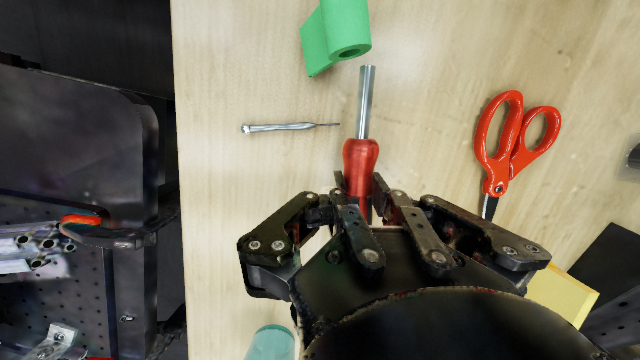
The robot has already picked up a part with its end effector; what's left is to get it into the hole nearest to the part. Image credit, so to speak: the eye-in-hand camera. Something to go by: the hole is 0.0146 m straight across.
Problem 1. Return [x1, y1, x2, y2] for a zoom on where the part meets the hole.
[310, 40, 410, 140]
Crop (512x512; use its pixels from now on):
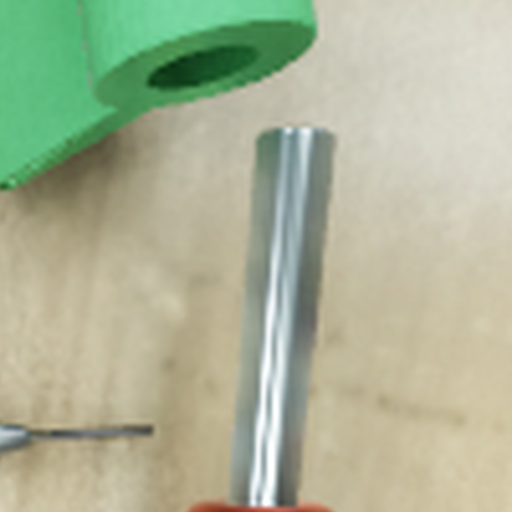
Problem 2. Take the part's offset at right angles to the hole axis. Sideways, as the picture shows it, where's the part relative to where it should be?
Too far right
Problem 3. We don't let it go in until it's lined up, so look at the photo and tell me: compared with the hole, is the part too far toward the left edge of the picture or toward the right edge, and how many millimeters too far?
Toward the right edge, 11.0 mm
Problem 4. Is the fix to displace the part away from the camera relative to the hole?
No
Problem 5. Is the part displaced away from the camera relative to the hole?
Yes
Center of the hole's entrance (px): (201, 68)
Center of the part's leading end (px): (296, 135)
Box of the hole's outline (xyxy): [145, 45, 259, 90]
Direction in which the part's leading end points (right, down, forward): [0.02, -0.95, -0.32]
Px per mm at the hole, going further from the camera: 2.3
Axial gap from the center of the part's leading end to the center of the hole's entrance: 8.6 mm
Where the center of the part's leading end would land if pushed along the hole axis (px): (288, 63)
